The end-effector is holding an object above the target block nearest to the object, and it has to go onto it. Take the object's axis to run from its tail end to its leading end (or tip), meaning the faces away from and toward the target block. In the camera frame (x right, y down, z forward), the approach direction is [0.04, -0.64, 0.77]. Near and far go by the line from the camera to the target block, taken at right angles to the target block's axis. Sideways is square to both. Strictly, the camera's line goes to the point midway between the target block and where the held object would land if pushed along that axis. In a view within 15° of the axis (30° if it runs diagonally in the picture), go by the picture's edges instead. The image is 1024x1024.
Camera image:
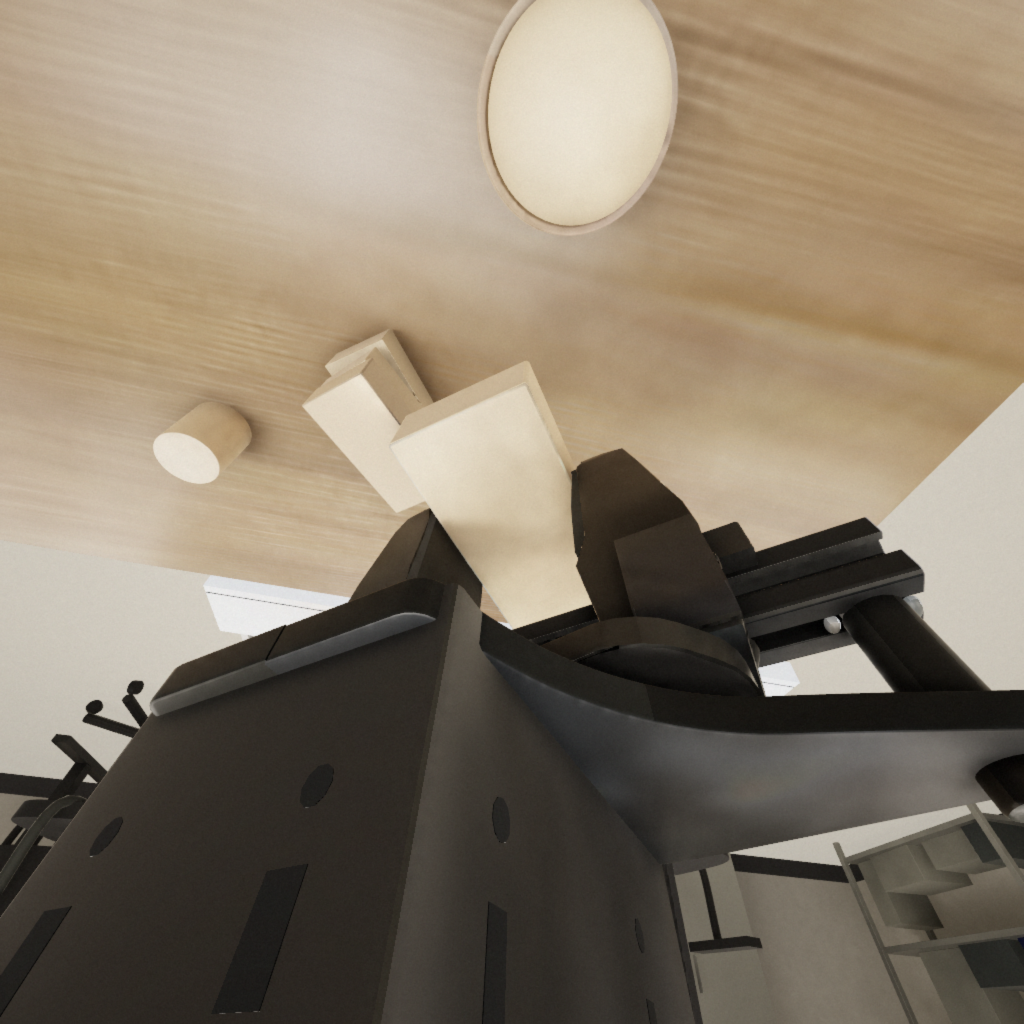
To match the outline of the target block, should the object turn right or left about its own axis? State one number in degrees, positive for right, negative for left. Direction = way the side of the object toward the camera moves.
-2
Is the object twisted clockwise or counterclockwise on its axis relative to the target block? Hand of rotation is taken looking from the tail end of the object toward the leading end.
Clockwise
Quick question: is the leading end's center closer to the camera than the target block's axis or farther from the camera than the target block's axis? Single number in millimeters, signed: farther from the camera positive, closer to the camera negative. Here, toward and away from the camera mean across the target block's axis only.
-48.1
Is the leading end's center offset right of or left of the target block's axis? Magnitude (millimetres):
Right, 44.8 mm
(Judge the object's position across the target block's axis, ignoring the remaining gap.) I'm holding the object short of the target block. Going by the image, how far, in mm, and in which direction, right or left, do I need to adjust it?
44.8 mm, left
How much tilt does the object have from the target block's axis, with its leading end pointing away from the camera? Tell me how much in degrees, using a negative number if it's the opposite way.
5
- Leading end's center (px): [522, 498]
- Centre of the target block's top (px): [380, 451]
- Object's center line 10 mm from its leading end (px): [521, 522]
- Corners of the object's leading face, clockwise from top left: [404, 415], [528, 358], [618, 565], [518, 595]
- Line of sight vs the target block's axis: 37°
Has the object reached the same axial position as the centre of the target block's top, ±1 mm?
No
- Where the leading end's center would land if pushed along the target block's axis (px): [525, 384]
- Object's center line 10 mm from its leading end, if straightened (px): [521, 525]
